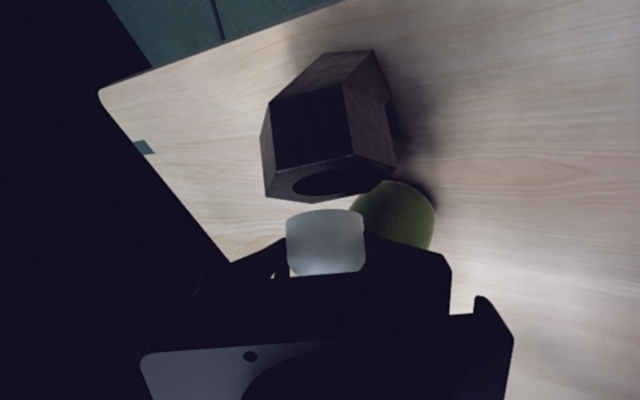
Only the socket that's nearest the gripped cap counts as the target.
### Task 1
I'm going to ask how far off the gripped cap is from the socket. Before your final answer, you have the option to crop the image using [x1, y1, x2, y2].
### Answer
[260, 120, 430, 290]
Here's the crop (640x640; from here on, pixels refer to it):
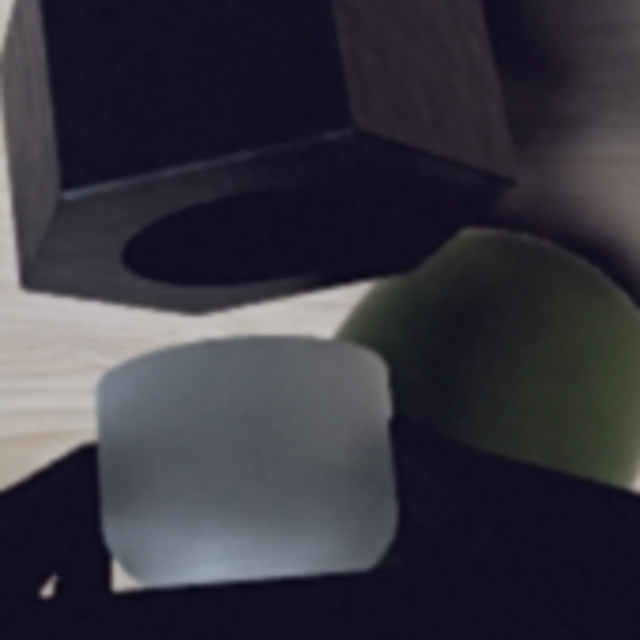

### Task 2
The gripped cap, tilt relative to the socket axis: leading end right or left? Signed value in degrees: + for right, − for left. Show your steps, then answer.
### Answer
Leading end at (241,382)
20 mm back along its center line: (249,514)
If it were straight, that would be at (260,515)
The difference has a component of 10.9 px left
At about 6.91 px/mm, that's 10.9 / 6.91 = 1.6 mm
Its tail end leans asin(1.6 / 20) = 5° that way, so its leading end points right
Final answer: 5

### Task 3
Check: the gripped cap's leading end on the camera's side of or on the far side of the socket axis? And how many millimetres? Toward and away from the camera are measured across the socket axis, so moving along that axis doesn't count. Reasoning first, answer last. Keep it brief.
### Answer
Leading end at (241,382), socket at (261,241)
Gap along the axis ≈ 24.2 mm
Pushed straight in, it lands at (218,231)
Its miss has a component of 16.1 px towards the camera
Scale that way ≈ 2.07 px/mm
Offset = 16.1 / 2.07 = 7.8 mm
Final answer: Camera's side, 7.8 mm

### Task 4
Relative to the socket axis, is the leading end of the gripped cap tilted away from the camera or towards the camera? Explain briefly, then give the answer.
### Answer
If it were straight, the gripped cap would be seen about 77° from end-on
It's seen about 72° from end-on
Its tail end leans 77 - 72 = 5° towards the camera, so its leading end points away from the camera
Final answer: Away
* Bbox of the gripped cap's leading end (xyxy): [95, 332, 386, 423]
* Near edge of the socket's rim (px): (256,191)
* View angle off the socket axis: 71 deg
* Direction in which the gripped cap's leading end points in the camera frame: [-0.06, -0.93, 0.36]
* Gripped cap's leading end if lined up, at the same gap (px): (284,387)
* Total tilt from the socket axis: 7 deg
